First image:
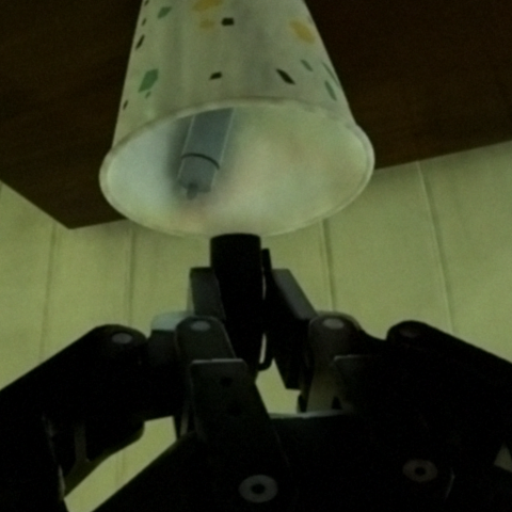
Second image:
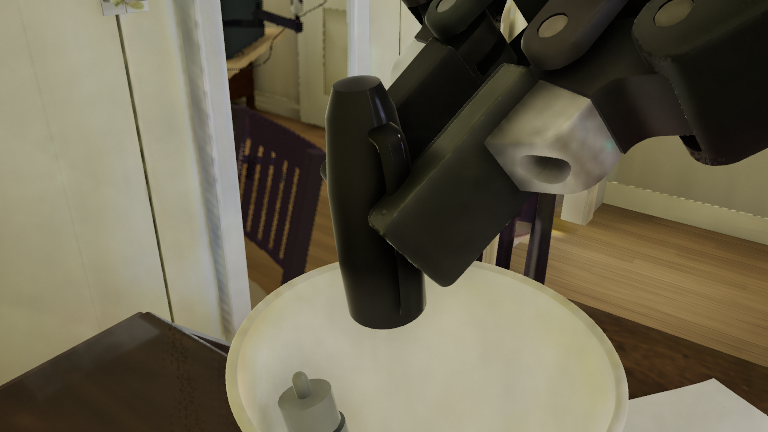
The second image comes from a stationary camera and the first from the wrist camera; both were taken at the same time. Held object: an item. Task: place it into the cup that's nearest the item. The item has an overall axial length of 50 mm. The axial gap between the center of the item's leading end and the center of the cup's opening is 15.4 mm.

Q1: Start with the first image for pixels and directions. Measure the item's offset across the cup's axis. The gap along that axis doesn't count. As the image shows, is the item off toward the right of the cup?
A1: No

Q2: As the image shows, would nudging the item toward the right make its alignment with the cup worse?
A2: No

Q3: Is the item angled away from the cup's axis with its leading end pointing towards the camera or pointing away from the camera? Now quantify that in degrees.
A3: towards, 8 degrees

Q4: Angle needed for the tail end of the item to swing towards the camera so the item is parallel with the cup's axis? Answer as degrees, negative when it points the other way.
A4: 8

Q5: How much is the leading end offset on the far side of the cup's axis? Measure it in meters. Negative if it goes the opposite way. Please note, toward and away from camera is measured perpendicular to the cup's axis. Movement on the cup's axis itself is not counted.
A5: 0.009
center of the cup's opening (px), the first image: (236, 184)
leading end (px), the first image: (235, 240)
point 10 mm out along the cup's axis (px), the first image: (238, 212)
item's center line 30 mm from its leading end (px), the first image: (237, 331)
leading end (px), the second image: (387, 302)
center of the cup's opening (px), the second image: (422, 346)
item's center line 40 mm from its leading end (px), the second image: (363, 131)
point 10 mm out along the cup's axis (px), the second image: (423, 311)
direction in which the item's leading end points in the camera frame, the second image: [0.11, 0.85, 0.51]
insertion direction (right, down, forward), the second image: [0.00, 0.90, 0.44]
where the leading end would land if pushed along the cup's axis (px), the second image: (386, 359)
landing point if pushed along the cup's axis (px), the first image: (233, 198)
